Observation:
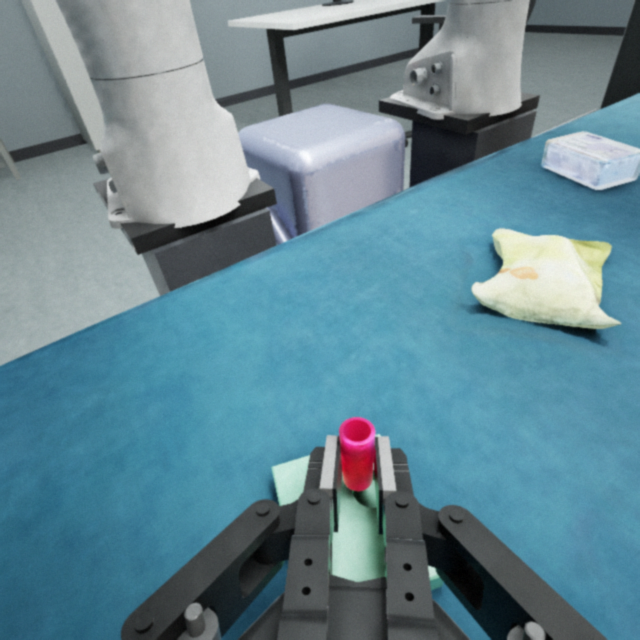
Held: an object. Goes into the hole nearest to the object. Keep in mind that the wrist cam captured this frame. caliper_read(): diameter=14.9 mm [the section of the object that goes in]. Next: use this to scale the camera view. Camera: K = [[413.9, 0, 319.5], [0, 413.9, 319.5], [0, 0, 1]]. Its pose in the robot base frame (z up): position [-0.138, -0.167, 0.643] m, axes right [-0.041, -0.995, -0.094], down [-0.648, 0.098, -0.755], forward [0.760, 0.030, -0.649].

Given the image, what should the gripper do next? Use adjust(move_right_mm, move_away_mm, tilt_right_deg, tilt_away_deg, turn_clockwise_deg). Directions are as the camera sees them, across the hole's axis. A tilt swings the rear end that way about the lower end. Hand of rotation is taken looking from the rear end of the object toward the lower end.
adjust(6.5, -2.5, -2, -6, 0)

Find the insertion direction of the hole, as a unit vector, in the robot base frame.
[0.00, 0.00, -1.00]

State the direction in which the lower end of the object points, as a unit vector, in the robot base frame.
[-0.10, 0.04, -0.99]

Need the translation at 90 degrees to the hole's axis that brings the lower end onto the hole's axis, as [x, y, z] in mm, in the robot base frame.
[-3.0, -6.3, 0.0]

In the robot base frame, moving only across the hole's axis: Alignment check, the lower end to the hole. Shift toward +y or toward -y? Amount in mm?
-y, 6.3 mm
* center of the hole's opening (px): (371, 488)
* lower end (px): (357, 478)
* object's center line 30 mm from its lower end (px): (357, 438)
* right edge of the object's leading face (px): (372, 478)
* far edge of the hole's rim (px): (370, 469)
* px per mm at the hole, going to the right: 2.0
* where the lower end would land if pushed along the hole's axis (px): (358, 483)
